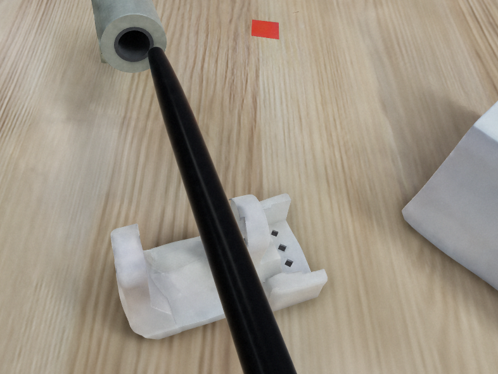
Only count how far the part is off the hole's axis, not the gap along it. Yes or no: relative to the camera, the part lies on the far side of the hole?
No
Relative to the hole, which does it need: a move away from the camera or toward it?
away
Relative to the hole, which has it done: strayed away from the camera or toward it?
toward
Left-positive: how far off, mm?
-8 mm
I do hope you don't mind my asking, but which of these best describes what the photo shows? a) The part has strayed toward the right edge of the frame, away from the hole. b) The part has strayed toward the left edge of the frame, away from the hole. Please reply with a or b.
a
